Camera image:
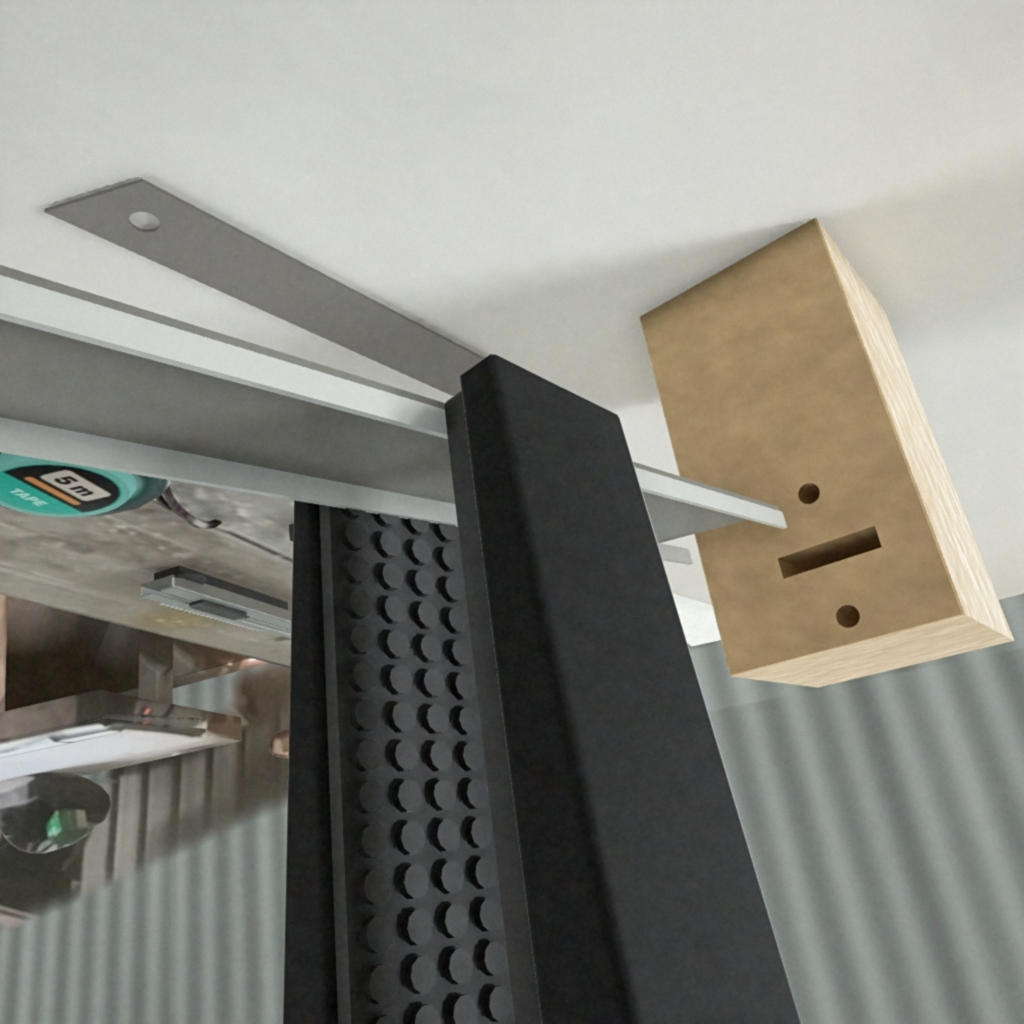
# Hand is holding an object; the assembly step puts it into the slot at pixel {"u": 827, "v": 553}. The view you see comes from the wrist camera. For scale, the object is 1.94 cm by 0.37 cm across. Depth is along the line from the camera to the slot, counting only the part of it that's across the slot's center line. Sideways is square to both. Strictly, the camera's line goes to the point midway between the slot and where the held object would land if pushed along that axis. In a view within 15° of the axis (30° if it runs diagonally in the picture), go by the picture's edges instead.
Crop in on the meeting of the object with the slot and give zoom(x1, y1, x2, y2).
zoom(580, 350, 940, 710)
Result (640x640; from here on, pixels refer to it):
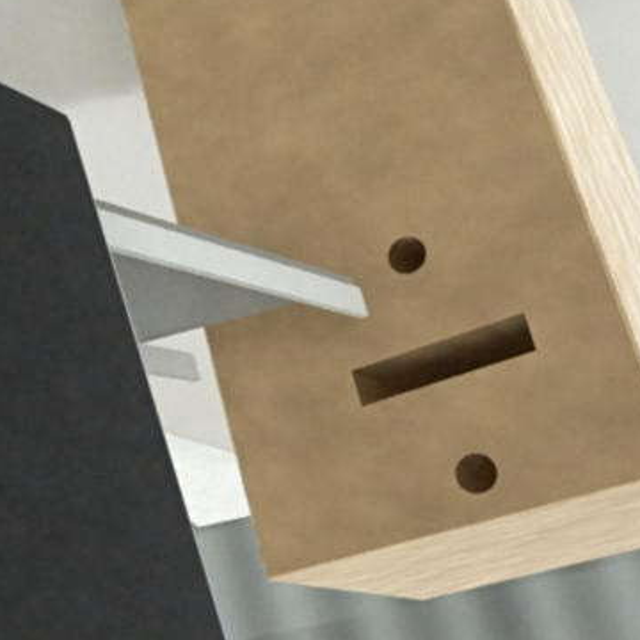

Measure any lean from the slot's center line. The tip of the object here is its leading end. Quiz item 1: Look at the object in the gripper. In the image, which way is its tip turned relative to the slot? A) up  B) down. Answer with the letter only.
A

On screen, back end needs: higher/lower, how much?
Higher, 5°
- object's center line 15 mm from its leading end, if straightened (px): (203, 302)

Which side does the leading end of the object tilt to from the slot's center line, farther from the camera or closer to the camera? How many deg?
1° closer
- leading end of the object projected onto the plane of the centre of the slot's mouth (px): (390, 383)
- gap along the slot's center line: 31.9 mm

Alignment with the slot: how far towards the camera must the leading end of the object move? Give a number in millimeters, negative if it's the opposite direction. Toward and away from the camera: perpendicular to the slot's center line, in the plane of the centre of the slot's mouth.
4.0

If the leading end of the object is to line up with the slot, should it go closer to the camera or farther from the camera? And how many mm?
4.0 mm closer

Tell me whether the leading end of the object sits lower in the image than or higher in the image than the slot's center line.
lower

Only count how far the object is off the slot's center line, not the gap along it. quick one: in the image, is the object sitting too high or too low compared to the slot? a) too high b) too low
b
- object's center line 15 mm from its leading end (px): (194, 314)
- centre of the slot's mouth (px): (440, 361)
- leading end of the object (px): (273, 332)
